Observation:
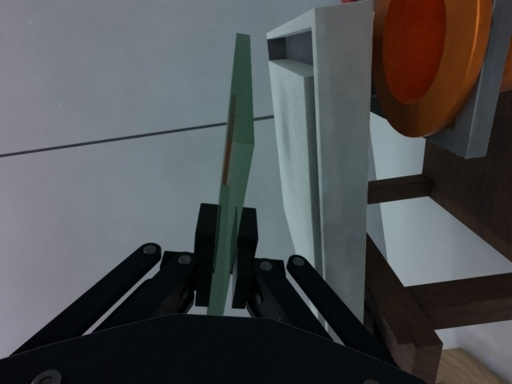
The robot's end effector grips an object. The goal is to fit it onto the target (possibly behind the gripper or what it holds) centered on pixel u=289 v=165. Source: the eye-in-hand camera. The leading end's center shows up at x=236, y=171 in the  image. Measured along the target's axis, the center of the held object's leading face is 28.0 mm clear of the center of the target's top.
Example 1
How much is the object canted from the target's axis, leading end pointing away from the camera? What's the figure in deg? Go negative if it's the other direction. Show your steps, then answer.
If it were straight, the object would be seen about 94° from end-on
It's seen about 87° from end-on
Its back end leans 94 - 87 = 7° toward the camera, so its leading end points away from the camera
Answer: +7
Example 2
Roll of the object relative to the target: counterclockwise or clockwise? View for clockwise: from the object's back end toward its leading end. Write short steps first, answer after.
Across its leading end, its midline runs from x=226, y=238 to x=251, y=70
Matched to the target, that would run from x=225, y=253 to x=250, y=63
So it's rolled about 15° clockwise
Answer: clockwise
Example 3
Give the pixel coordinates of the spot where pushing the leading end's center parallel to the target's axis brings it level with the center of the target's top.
x=296, y=163
